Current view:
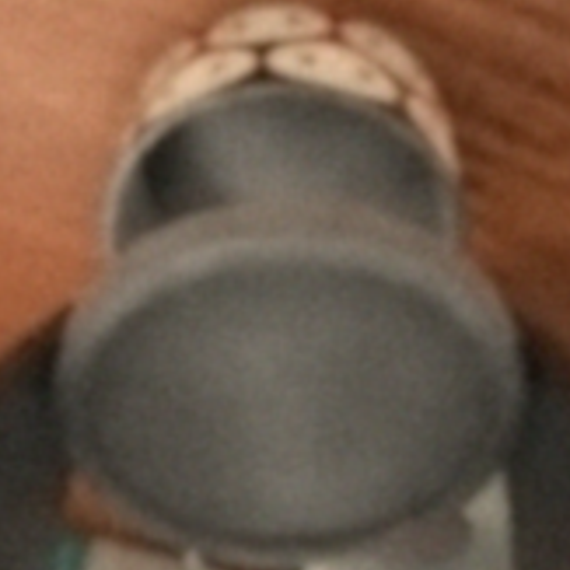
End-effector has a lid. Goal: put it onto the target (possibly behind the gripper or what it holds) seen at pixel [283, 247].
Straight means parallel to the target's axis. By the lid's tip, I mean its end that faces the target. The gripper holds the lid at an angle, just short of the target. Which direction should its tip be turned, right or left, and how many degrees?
Right, 3 degrees

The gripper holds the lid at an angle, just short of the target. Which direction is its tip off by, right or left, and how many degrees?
Left, 3 degrees

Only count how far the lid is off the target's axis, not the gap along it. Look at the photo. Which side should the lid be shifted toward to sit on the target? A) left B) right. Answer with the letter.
A

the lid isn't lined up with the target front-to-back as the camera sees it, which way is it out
back, away from the camera
